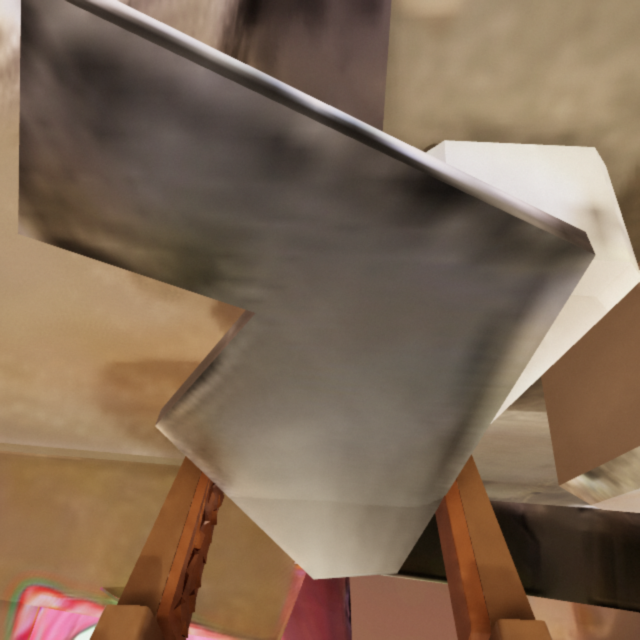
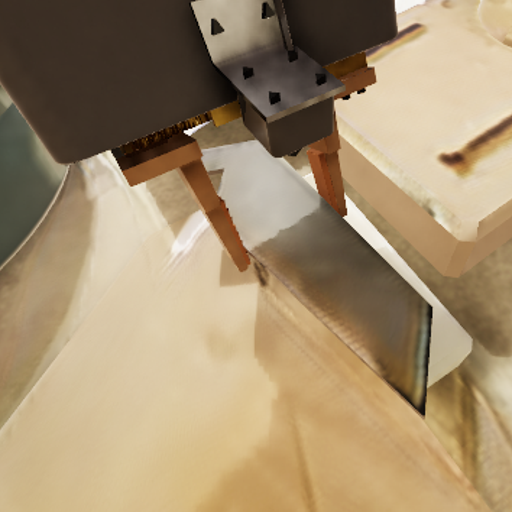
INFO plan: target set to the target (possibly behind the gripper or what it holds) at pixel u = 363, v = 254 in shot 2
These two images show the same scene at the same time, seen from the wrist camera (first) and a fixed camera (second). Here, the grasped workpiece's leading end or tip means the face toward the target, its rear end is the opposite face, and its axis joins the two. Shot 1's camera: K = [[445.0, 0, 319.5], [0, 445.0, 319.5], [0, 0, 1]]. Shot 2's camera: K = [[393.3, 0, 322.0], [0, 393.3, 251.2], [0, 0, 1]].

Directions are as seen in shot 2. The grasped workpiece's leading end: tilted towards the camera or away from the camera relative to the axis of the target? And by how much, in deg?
towards, 8°
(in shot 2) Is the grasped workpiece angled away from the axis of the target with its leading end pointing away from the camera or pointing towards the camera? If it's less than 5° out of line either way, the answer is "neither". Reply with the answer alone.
towards
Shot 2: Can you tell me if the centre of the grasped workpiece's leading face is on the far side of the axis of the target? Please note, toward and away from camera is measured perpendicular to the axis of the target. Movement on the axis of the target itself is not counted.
no
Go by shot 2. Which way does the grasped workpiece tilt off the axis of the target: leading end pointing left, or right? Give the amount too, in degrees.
right, 4°
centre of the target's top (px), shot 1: (442, 419)
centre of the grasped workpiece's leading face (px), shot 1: (317, 494)
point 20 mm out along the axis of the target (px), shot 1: (445, 493)
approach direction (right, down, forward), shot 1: [0.09, -0.86, 0.50]
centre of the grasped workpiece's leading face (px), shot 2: (290, 238)
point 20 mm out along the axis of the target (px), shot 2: (364, 233)
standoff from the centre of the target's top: 25.4 mm
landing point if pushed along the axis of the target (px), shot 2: (296, 264)
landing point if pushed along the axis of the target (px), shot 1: (327, 391)
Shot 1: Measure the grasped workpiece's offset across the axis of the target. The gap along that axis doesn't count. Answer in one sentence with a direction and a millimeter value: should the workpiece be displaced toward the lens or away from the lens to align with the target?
It should be displaced 18.2 mm away from the lens.
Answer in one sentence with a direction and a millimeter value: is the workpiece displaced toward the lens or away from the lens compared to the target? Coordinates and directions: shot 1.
It is displaced 18.2 mm toward the lens.
